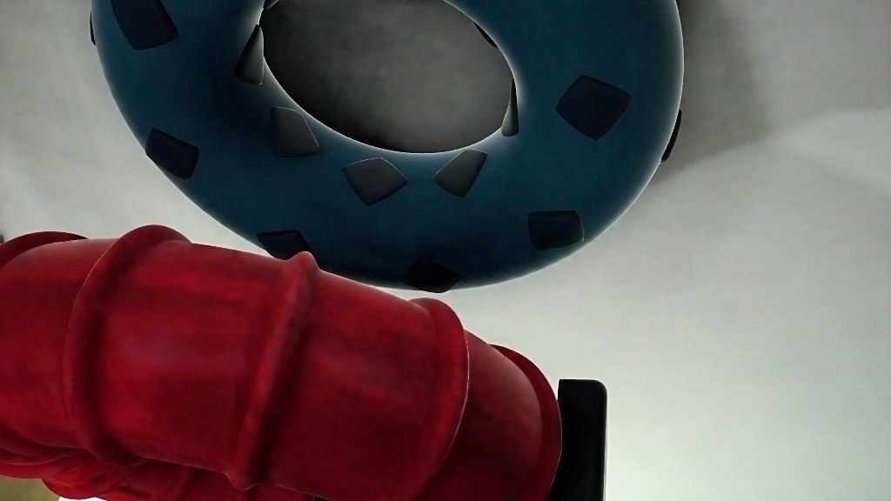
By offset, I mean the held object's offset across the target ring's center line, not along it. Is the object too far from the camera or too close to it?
Too far from the camera, by 25.5 mm.
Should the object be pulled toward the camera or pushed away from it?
pulled
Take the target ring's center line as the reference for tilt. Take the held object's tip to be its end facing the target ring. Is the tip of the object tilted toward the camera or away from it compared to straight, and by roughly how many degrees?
Toward the camera, 14°
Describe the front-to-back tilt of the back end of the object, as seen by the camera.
Leaning away from the camera
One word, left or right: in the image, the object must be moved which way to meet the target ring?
right
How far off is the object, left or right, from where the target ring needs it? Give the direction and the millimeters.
1.0 mm left
